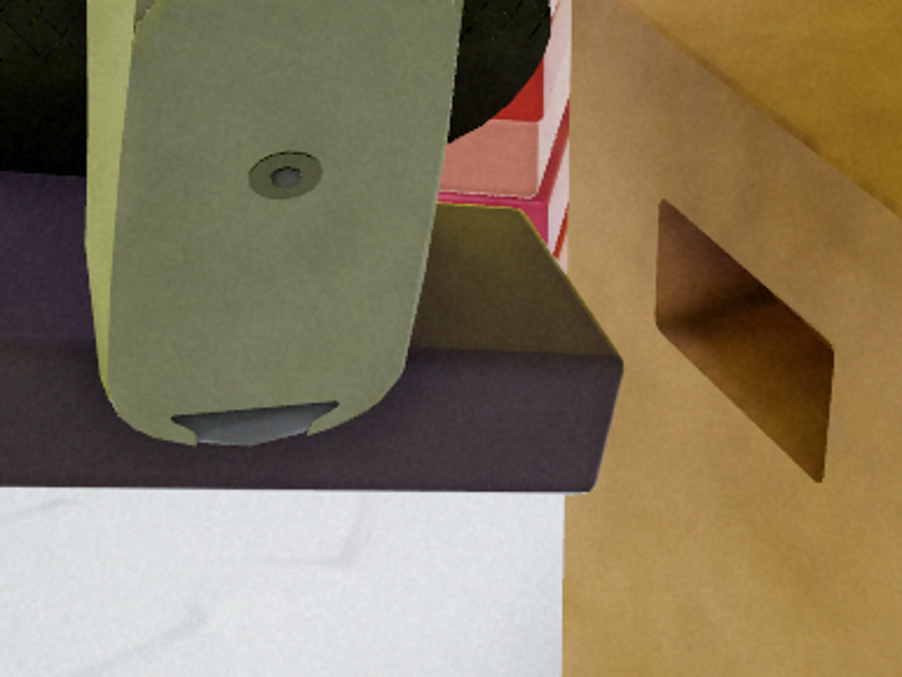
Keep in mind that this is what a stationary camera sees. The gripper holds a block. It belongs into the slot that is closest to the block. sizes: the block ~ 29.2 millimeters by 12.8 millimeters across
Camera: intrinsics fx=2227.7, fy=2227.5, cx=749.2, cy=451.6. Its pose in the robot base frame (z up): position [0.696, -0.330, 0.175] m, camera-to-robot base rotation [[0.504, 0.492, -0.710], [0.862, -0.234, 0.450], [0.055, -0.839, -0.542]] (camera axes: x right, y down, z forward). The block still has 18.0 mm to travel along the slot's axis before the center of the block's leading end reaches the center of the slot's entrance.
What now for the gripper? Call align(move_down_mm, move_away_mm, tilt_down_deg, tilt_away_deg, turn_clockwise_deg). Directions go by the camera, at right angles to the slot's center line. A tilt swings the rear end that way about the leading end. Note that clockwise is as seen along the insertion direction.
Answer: align(2.8, 2.8, 15, -1, 0)

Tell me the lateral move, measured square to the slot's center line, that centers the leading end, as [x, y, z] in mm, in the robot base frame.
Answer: [-0.8, 0.0, -3.9]

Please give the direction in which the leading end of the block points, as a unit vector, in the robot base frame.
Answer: [0.16, 0.97, -0.20]

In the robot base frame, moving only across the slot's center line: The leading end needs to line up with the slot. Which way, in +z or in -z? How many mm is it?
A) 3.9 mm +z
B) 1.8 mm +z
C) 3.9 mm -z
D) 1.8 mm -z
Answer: C

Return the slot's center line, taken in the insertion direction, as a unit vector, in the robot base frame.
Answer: [0.00, 1.00, 0.00]

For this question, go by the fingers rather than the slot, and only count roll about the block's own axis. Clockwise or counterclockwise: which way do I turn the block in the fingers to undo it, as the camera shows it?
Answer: clockwise

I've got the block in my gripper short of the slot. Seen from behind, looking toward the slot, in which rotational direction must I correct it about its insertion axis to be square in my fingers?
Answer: Clockwise
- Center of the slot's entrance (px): (738, 336)
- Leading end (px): (561, 345)
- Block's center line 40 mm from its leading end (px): (73, 324)
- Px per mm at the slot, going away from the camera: 5.1
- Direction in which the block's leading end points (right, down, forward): [0.90, 0.02, 0.43]
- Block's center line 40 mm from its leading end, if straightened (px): (91, 456)
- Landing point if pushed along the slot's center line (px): (745, 302)
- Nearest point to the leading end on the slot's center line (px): (556, 380)
